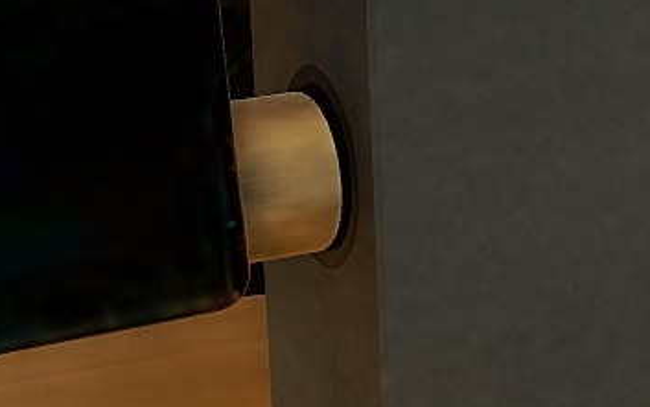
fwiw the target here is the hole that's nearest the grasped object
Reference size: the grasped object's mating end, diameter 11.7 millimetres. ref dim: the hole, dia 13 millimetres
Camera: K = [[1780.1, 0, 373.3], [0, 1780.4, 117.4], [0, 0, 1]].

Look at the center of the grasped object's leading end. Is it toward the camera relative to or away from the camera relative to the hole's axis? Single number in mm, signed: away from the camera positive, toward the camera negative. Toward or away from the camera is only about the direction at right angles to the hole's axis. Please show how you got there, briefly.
Leading end at (316, 170), hole at (318, 167)
Gap along the axis ≈ 2.6 mm
Pushed straight in, it lands at (349, 165)
Its miss has a component of 30.4 px toward the camera
Scale that way ≈ 4.81 px/mm
Offset = 30.4 / 4.81 = 6.3 mm
=> -6.3

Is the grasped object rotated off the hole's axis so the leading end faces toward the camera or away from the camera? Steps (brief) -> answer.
If it were straight, the grasped object would be seen about 70° from end-on
It's seen about 71° from end-on
Its rear end leans 71 - 70 = 1° away from the camera, so its leading end points toward the camera
=> Toward

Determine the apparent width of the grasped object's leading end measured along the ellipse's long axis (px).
160 px

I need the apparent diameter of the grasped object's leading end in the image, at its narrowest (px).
51 px

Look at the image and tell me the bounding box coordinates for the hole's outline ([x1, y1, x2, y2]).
[288, 82, 351, 251]

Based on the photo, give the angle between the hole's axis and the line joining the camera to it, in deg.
70 deg

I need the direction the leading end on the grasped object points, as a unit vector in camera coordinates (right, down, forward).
[0.92, -0.14, 0.36]

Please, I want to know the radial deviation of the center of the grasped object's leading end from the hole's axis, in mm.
6.3 mm
